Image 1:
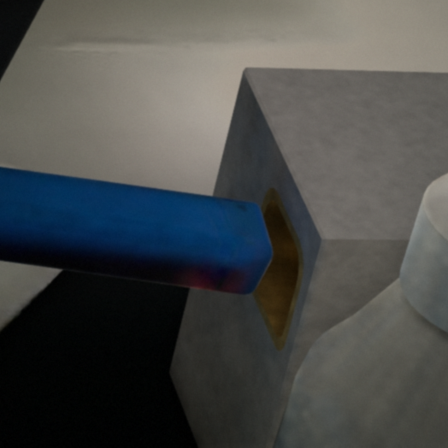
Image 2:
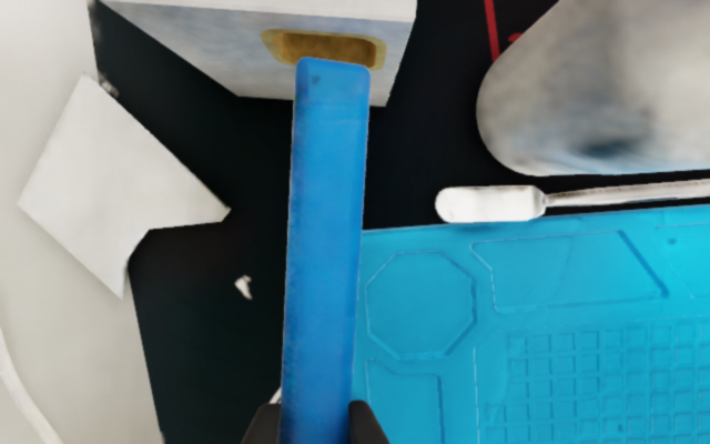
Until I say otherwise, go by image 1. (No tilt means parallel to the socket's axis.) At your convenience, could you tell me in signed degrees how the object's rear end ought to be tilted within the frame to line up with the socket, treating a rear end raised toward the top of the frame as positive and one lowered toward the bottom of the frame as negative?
-7°
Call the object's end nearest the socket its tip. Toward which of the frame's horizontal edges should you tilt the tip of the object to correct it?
Toward the top edge
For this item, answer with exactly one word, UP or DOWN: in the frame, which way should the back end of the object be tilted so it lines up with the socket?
DOWN
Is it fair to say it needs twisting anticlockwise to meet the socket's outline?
Yes
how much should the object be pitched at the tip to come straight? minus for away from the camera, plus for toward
+7°
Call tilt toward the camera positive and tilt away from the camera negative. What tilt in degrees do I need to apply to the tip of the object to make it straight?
+7°
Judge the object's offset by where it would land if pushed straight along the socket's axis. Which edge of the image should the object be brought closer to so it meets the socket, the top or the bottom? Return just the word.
bottom
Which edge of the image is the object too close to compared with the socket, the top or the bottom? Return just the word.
top
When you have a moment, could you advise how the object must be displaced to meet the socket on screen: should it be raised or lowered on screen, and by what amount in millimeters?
Lowered, 2.8 mm
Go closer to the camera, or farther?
Farther.
